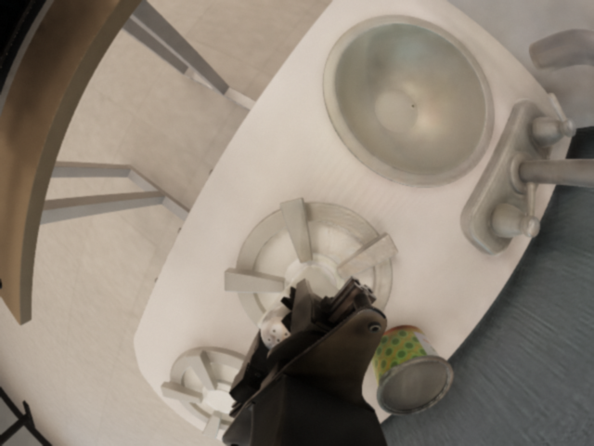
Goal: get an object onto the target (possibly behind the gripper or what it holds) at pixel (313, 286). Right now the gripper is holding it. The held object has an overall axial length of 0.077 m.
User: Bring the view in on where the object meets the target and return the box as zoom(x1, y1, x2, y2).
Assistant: zoom(200, 190, 390, 380)
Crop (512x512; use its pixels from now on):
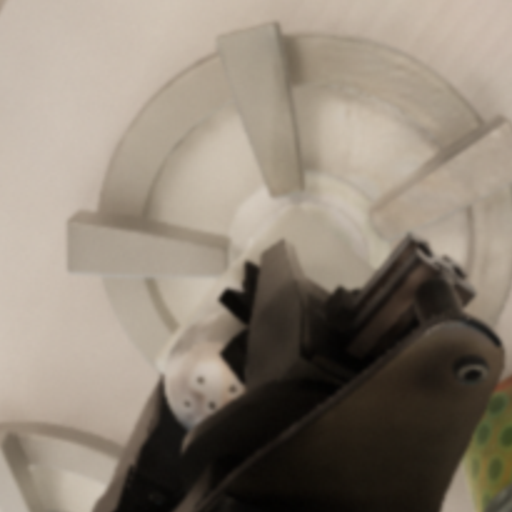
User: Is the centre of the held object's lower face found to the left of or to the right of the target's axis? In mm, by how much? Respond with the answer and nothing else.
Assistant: left, 1 mm
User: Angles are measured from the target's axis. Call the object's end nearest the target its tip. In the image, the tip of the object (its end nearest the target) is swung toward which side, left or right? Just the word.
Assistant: right
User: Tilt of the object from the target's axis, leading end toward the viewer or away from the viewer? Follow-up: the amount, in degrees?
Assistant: away, 6 degrees
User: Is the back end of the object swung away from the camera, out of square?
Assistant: No
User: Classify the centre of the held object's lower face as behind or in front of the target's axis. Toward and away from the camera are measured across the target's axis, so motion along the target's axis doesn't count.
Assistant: behind
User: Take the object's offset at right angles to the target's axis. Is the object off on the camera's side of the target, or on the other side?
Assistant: the other side
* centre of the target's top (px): (307,260)
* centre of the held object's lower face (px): (303,288)
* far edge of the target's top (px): (304,316)
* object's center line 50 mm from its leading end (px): (250,354)
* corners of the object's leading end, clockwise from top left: (293,200), (393,282), (313,369), (220,291)
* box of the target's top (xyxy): [245, 202, 368, 315]
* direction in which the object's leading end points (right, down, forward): [0.28, -0.02, 0.96]
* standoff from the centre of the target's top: 15 mm
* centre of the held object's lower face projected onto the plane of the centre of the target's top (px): (304,267)
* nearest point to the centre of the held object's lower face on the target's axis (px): (306,280)
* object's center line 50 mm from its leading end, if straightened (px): (299,382)
